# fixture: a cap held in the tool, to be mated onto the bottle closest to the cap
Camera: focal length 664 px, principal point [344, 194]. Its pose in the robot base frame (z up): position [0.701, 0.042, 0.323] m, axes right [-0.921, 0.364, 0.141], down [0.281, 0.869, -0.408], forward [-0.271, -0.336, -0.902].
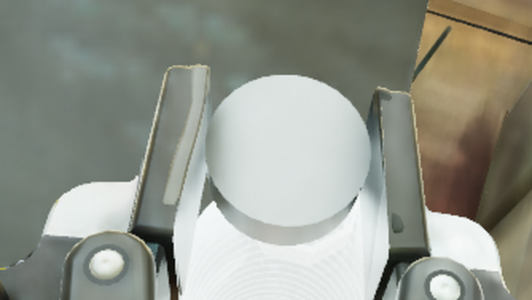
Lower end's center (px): [285, 172]
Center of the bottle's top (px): [303, 197]
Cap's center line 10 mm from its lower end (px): [288, 151]
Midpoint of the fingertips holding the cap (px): [291, 111]
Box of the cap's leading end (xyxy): [208, 105, 359, 245]
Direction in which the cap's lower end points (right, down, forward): [-0.14, 0.35, 0.93]
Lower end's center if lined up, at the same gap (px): [307, 177]
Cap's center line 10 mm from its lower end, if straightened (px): [288, 148]
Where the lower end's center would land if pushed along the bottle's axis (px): [282, 192]

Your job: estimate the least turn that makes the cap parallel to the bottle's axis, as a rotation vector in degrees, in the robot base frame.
[3, -1, 0]

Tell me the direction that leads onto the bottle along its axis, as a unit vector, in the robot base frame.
[0.00, 0.00, -1.00]

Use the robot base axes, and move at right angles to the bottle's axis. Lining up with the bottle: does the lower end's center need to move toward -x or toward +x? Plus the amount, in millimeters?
-x, 3.8 mm

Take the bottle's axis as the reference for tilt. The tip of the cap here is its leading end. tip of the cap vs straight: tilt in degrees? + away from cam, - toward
+3°

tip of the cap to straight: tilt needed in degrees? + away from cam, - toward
-3°

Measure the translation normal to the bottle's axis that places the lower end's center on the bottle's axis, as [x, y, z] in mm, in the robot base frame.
[-3.8, 2.2, 0.0]

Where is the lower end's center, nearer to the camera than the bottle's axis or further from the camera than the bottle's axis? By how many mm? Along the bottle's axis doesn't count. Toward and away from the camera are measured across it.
Further, 0.1 mm
